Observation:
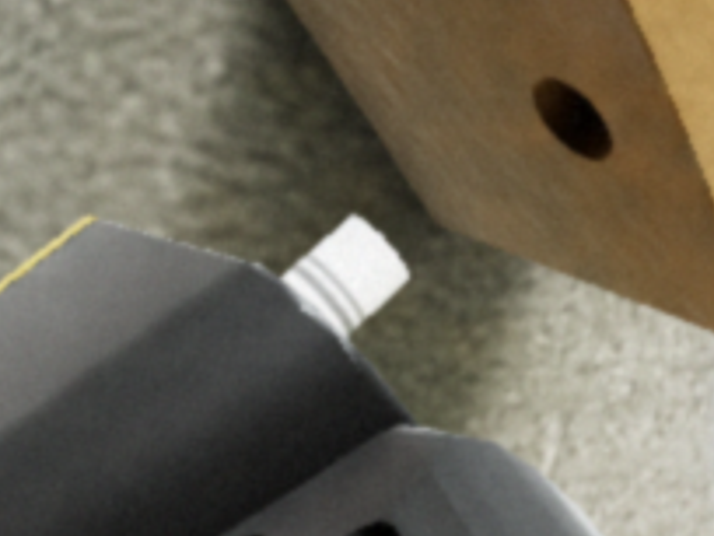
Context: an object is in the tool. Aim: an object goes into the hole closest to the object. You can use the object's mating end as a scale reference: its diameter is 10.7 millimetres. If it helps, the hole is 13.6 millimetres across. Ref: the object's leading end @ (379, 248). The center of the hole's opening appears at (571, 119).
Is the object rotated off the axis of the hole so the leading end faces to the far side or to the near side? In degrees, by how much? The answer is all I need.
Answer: far side, 0.4°
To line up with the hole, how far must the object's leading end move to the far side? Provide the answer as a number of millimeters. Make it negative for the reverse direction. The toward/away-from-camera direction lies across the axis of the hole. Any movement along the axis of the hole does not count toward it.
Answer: -5.3
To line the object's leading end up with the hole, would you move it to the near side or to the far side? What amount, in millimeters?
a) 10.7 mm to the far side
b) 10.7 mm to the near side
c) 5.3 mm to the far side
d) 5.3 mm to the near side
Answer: d
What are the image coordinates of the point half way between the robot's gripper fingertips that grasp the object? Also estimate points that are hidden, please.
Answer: (172, 421)
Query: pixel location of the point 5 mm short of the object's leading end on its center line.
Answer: (350, 274)
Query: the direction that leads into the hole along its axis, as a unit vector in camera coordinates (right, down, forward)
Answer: [0.75, -0.64, 0.19]
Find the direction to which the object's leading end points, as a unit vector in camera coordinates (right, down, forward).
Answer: [0.75, -0.63, 0.19]
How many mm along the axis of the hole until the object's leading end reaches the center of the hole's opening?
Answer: 29.5 mm
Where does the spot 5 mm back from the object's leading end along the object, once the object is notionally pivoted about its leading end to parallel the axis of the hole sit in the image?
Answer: (350, 275)
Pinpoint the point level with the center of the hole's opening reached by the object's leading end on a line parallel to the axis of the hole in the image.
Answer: (533, 105)
